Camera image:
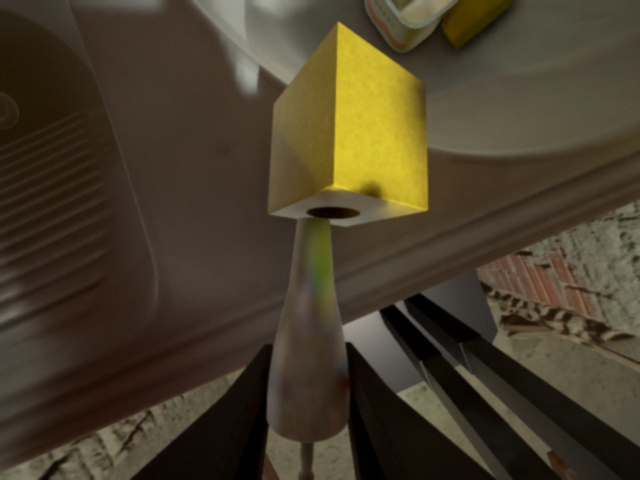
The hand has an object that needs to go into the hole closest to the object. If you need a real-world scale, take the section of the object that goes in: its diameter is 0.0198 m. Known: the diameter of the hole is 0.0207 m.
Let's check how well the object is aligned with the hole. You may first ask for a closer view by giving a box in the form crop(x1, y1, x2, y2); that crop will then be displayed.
crop(140, 130, 440, 430)
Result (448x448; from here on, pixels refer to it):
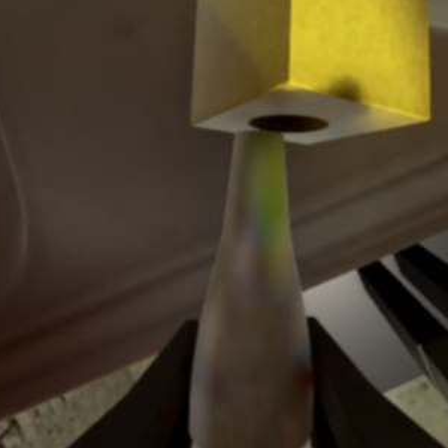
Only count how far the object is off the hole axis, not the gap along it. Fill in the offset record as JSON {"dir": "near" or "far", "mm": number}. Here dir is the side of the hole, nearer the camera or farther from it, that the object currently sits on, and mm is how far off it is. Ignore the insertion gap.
{"dir": "near", "mm": 4.2}
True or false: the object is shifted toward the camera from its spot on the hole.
True
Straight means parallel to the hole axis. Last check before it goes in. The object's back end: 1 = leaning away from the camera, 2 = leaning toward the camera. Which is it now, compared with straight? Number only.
1
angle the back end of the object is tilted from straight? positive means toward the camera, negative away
-5.3°
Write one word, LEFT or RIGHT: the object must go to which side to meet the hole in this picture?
RIGHT
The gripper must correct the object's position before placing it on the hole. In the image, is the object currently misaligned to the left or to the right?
To the left
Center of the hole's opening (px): (288, 124)
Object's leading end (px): (259, 133)
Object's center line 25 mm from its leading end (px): (256, 235)
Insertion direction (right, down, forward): [0.03, -0.99, 0.12]
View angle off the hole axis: 77.1 deg
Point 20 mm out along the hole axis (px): (286, 202)
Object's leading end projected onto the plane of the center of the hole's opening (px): (259, 120)
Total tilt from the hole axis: 5.3 deg
